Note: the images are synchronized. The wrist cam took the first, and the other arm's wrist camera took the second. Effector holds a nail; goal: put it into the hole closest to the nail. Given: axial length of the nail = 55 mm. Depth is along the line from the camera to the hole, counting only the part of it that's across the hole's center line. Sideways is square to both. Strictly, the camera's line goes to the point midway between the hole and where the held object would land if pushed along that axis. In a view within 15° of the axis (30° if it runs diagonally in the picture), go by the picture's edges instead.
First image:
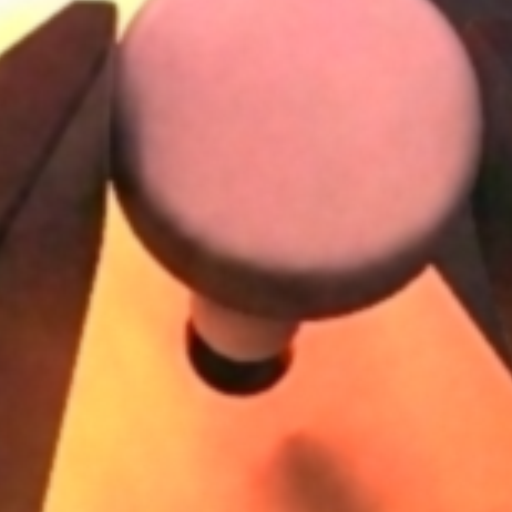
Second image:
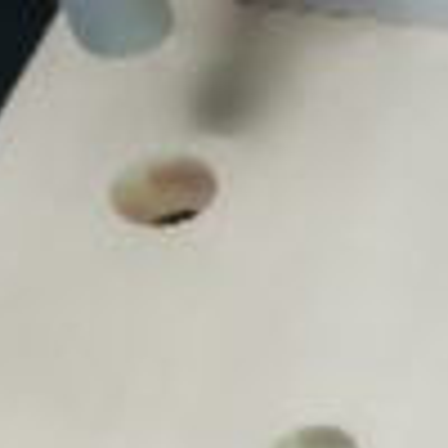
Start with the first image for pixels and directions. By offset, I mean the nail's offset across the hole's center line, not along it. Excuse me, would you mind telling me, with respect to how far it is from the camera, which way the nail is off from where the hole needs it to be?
Too near the camera

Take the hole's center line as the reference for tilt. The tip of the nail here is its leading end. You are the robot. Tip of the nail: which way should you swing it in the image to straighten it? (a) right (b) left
a

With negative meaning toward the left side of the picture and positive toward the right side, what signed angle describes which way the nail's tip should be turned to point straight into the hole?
+4°

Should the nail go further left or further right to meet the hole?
left

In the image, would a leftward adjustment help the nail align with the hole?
Yes
